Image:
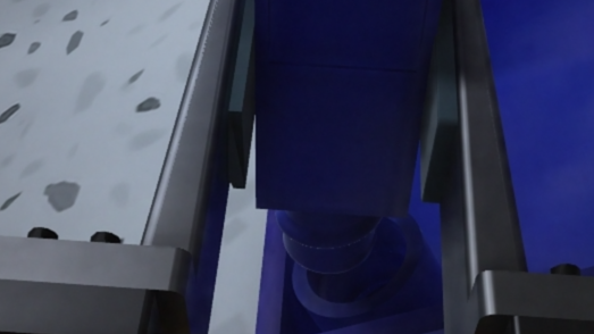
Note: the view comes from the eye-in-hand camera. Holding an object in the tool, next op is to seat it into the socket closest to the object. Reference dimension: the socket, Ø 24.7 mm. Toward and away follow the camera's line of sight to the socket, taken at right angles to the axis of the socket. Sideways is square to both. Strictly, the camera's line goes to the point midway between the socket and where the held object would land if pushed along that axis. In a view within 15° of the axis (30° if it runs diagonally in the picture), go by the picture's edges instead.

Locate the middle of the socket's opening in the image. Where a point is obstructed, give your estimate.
x=355, y=257
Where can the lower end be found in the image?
x=328, y=239
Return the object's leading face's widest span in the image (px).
91 px
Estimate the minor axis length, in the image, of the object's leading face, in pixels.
70 px
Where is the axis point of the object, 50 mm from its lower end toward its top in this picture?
x=341, y=69
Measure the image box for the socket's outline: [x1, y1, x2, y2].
[306, 215, 406, 303]
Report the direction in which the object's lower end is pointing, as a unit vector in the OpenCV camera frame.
[-0.03, 0.74, 0.67]
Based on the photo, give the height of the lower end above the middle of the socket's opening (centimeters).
0.85 cm
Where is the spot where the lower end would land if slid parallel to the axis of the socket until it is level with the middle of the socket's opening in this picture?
x=343, y=262
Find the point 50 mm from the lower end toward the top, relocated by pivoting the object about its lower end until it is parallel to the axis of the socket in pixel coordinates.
x=223, y=81
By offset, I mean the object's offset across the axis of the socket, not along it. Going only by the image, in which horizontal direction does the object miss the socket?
Leftward
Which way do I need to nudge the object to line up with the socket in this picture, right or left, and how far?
Right, 3.0 mm
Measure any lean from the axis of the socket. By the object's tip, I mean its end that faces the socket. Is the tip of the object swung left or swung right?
It's swung left.
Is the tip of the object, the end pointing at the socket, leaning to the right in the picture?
No
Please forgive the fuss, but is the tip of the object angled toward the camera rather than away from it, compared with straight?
No
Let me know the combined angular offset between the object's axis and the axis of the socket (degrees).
27.1°
